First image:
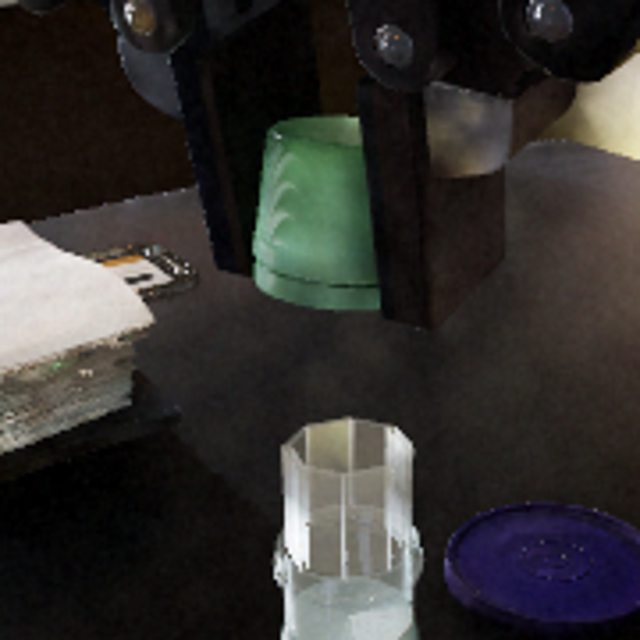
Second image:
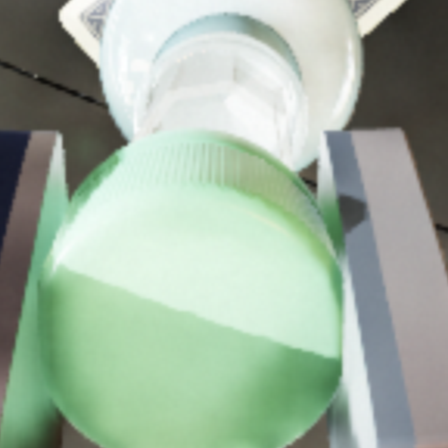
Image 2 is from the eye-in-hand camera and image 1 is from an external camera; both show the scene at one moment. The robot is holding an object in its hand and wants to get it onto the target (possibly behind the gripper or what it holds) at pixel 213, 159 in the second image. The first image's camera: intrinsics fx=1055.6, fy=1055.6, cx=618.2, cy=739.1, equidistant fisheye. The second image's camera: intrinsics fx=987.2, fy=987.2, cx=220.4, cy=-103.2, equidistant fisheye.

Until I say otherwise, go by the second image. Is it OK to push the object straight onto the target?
No. Tilt the object's back end 3 degrees left and 3 degrees away from the camera, pivoting on its leading end. Then guide it straight on.
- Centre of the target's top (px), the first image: (347, 446)
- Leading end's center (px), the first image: (340, 282)
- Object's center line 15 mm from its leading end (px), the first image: (352, 182)
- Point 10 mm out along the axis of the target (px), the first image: (347, 388)
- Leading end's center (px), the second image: (193, 250)
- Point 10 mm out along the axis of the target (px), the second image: (209, 183)
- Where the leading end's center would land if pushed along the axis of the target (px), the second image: (208, 170)
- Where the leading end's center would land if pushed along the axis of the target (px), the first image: (339, 449)
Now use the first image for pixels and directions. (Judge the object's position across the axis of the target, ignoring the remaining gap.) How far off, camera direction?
0.9 mm too close to the camera.
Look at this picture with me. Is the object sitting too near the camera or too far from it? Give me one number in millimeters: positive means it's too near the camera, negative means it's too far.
+0.9 mm
